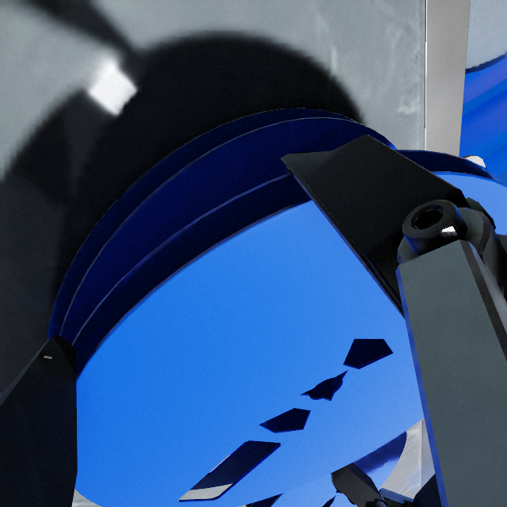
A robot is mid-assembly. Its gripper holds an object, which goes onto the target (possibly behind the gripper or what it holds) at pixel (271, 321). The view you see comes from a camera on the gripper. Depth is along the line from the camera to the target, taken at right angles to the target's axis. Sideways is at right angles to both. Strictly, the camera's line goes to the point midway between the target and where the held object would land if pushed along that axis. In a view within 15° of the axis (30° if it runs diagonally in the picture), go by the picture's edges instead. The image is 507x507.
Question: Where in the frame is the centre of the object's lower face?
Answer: [311, 362]
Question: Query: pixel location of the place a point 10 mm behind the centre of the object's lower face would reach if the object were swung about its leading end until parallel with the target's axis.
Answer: [329, 381]
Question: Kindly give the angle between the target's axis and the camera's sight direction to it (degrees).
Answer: 56
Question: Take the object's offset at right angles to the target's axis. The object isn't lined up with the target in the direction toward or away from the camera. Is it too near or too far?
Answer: Too near
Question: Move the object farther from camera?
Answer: Yes
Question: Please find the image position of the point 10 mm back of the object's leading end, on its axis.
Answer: [324, 384]
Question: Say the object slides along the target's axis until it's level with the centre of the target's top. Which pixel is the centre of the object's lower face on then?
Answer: [264, 312]
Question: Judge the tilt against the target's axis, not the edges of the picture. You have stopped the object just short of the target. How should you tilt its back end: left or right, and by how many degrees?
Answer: Right, 13°
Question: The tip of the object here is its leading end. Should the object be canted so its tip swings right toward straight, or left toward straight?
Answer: Left
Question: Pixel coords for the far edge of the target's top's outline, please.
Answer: [331, 385]
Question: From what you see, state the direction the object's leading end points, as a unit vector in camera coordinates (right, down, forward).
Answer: [-0.36, -0.64, 0.68]
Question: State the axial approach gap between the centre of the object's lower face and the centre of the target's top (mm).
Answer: 32
